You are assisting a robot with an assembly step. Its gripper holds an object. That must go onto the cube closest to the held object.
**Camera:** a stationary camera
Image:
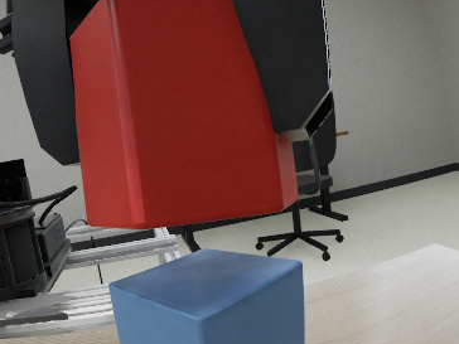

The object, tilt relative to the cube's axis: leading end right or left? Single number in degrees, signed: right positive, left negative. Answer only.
-3

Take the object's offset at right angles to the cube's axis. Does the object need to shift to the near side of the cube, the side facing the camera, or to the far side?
near

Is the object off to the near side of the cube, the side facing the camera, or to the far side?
far

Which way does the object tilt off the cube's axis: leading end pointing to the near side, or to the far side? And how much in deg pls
near side, 7°

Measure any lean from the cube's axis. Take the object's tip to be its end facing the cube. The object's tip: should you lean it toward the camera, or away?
away

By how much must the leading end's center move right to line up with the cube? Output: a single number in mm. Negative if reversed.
-0.3

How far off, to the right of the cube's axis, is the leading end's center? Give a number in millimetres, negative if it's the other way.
+0.3

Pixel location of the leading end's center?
(195, 214)

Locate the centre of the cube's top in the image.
(202, 272)

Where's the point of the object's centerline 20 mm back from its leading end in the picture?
(183, 117)

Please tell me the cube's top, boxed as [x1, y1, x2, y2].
[104, 245, 305, 319]

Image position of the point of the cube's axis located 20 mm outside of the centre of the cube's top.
(188, 176)

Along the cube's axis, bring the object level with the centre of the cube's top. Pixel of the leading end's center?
(203, 269)

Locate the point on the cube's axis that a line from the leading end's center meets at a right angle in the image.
(194, 216)
